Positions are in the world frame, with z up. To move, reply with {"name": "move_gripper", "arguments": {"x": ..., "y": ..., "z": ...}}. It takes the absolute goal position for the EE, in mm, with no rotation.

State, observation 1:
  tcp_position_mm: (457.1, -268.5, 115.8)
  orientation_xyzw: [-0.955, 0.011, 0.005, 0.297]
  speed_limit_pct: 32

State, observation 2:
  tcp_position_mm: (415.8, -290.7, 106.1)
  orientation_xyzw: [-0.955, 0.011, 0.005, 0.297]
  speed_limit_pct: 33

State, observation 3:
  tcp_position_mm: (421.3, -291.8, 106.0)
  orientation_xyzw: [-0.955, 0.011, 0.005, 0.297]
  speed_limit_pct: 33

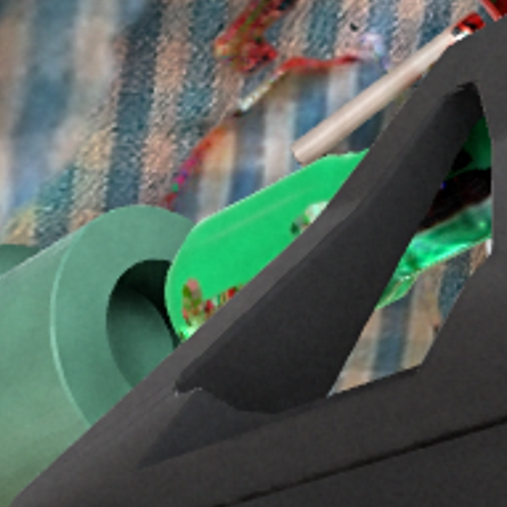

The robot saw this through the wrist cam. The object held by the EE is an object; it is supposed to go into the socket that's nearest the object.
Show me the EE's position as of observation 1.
(457.1, -268.5, 115.8)
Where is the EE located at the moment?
(421.3, -291.8, 106.0)
